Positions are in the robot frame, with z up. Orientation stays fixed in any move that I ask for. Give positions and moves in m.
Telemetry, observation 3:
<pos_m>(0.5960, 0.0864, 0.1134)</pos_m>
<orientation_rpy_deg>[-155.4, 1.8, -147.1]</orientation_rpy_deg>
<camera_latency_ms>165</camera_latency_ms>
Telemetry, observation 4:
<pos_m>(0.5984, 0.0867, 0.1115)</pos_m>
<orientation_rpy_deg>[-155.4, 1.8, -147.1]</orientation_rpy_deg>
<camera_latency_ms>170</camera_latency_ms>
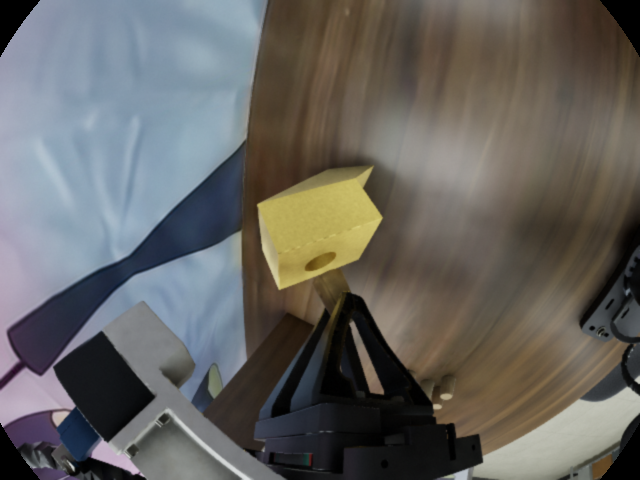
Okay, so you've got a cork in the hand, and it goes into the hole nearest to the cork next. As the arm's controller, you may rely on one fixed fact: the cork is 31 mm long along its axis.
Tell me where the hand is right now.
(0.5984, 0.0867, 0.1115)
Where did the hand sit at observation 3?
(0.5960, 0.0864, 0.1134)
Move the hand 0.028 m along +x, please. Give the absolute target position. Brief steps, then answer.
Now at (0.5984, 0.0867, 0.1115)
Move by (0.0280, 0.0000, 0.0000)
x: 0.5984 + 0.0280 = 0.6264
y: 0.0867 + 0.0000 = 0.0867
z: 0.1115 + 0.0000 = 0.1115
Final answer: (0.6264, 0.0867, 0.1115)
